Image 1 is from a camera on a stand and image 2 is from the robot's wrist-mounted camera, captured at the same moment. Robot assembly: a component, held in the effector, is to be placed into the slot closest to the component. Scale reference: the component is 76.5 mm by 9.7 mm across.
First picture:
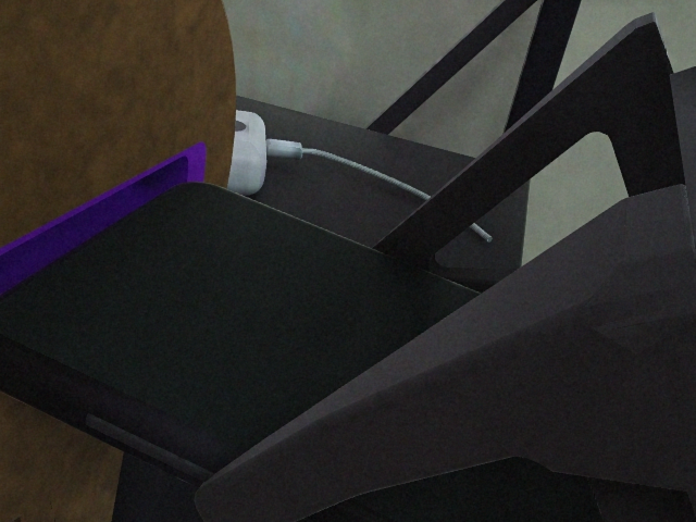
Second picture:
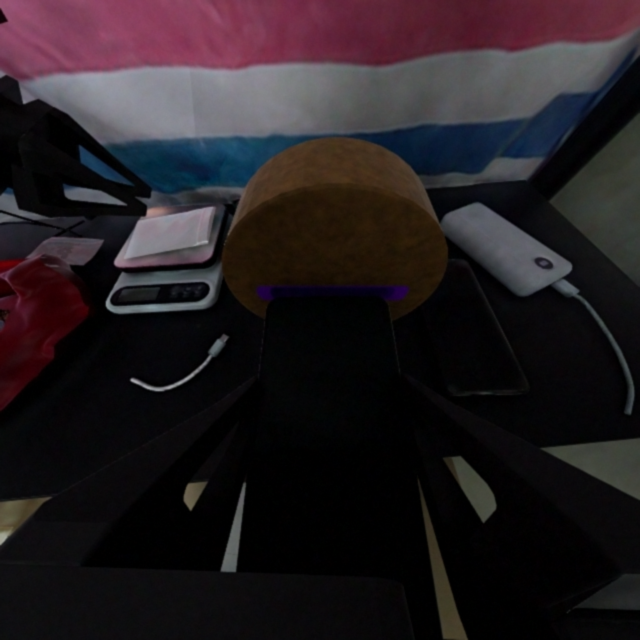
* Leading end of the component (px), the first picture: (90, 249)
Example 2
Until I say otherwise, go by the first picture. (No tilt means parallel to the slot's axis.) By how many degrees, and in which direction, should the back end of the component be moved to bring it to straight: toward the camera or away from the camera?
4°, toward the camera
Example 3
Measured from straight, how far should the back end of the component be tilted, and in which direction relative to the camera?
4°, toward the camera
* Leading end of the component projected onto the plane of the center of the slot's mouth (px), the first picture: (76, 244)
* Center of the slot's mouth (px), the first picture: (86, 236)
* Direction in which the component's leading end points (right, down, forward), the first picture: [-0.91, -0.38, 0.16]
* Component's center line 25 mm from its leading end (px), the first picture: (200, 297)
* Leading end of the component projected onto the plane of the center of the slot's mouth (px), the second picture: (326, 294)
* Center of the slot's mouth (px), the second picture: (331, 293)
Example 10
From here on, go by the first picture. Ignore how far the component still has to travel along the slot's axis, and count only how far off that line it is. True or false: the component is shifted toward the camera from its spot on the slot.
True
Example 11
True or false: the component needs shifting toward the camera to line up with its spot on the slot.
False
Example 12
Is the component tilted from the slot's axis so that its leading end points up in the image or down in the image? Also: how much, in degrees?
3 deg up
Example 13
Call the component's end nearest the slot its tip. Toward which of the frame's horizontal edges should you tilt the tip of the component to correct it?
Toward the bottom edge
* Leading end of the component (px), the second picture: (326, 298)
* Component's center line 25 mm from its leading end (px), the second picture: (327, 335)
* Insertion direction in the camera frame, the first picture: [-0.92, -0.32, 0.21]
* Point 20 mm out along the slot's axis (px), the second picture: (331, 320)
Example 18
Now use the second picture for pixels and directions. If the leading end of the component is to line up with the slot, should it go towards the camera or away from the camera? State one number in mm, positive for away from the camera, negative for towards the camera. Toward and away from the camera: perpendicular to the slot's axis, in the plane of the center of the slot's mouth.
-1
